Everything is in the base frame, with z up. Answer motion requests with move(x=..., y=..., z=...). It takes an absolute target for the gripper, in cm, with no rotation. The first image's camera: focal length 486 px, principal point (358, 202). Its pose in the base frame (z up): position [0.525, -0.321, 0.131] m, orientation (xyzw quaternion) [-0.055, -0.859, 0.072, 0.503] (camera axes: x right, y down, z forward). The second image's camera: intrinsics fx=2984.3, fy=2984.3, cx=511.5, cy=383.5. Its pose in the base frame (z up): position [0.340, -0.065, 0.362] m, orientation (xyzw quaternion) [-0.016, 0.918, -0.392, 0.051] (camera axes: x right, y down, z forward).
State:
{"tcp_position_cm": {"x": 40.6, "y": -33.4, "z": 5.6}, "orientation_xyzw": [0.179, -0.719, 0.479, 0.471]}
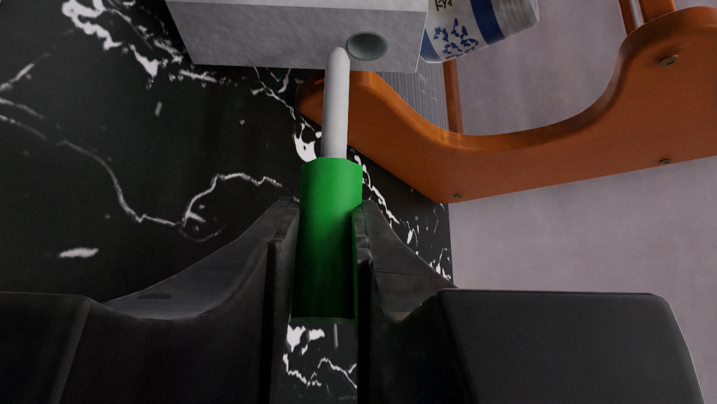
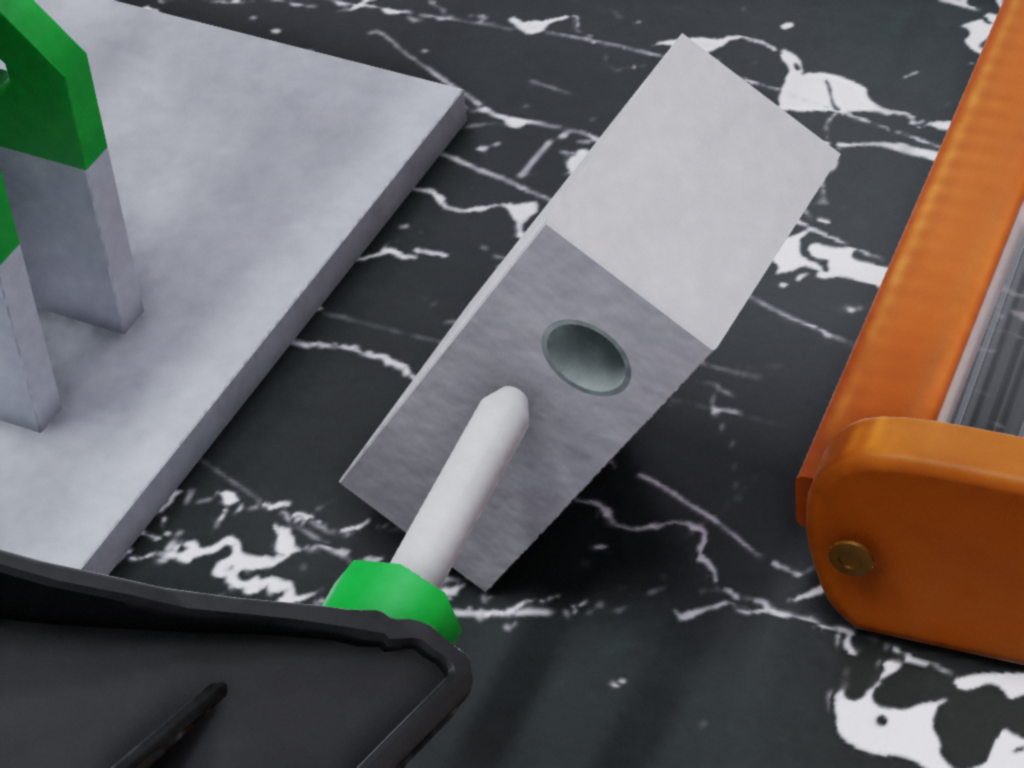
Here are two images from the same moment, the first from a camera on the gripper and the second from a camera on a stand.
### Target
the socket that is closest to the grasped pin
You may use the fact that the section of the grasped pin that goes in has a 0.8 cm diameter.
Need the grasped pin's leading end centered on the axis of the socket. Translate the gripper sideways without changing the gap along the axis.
move(x=39.8, y=-33.0, z=6.1)

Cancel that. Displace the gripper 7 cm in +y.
move(x=40.6, y=-26.4, z=5.6)
